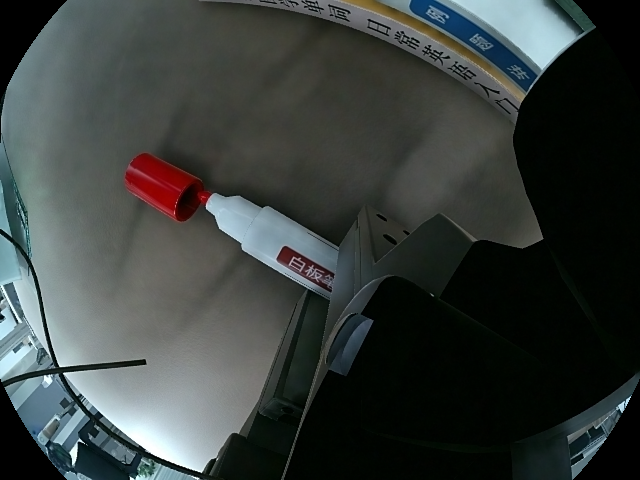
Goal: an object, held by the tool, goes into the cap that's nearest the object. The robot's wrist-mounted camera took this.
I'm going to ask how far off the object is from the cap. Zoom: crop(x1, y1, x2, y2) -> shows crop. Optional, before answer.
crop(160, 130, 280, 250)
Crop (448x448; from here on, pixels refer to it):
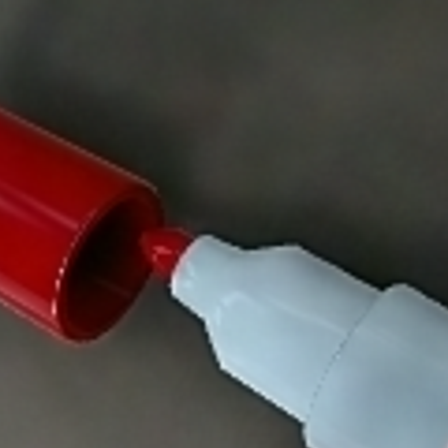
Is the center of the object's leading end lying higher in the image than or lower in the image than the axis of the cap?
Higher
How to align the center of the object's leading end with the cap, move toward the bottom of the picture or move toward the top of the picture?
Down
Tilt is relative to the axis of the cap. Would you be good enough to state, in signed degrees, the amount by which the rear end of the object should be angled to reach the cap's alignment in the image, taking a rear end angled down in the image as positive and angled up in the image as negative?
-4°
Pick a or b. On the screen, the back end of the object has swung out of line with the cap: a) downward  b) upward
a
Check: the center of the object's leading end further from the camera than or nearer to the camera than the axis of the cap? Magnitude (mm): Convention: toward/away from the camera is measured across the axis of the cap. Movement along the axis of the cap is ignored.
0 mm
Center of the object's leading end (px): (145, 236)
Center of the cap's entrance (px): (113, 265)
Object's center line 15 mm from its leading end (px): (270, 313)
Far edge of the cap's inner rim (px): (142, 279)
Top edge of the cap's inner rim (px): (147, 200)
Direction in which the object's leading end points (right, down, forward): [-0.86, -0.50, -0.05]
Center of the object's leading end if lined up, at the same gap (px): (126, 272)
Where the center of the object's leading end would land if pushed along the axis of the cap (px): (131, 229)
